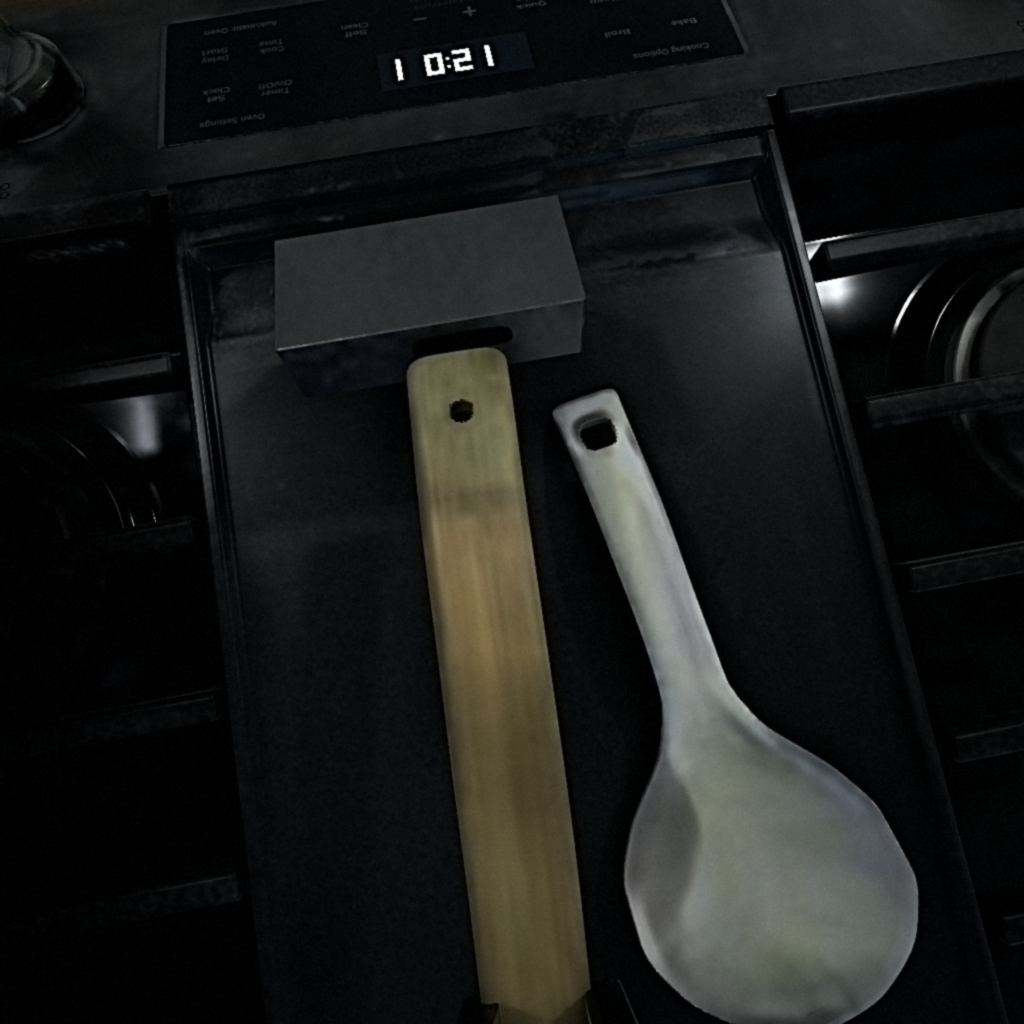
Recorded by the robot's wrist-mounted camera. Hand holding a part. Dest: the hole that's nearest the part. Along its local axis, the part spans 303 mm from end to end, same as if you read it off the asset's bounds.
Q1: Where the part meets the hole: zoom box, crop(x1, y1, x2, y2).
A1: crop(180, 220, 680, 720)
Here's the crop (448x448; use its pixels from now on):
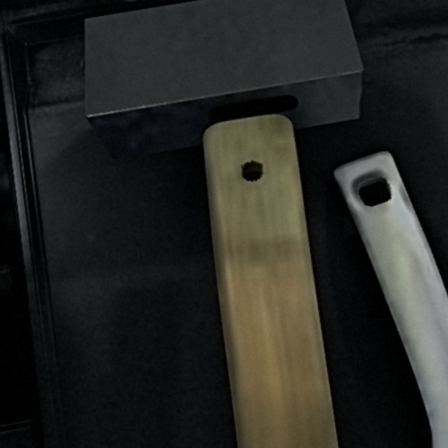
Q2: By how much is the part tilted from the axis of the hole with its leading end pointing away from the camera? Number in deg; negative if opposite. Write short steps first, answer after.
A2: If it were straight, the part would be seen about 51° from end-on
It's seen about 55° from end-on
Its rear end leans 55 - 51 = 4° farther from the camera, so its leading end points closer to the camera
Answer: -4
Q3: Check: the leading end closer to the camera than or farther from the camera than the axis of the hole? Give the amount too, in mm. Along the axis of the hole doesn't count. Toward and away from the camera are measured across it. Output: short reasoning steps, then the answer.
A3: Leading end at (246, 123), hole at (252, 108)
Gap along the axis ≈ 7.0 mm
Pushed straight in, it lands at (243, 104)
Its miss has a component of 5.6 px closer to the camera
Scale that way ≈ 2.26 px/mm
Offset = 5.6 / 2.26 = 2.5 mm
Answer: 2.5 mm closer
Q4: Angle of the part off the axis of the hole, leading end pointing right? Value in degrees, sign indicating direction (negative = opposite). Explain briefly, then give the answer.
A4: Leading end at (246, 123)
50 mm back along its center line: (269, 283)
If it were straight, that would be at (270, 278)
The difference has a component of 2.6 px left
At about 3.89 px/mm, that's 2.6 / 3.89 = 0.7 mm
Its rear end leans asin(0.7 / 50) = 1° that way, so its leading end points right
Answer: +1
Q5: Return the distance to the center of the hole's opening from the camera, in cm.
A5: 17.3 cm
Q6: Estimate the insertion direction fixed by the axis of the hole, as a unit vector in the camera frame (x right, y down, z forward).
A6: [-0.16, -0.90, 0.41]
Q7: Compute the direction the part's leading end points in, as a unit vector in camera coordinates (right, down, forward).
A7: [-0.15, -0.92, 0.35]
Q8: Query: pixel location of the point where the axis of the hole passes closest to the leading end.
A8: (255, 127)
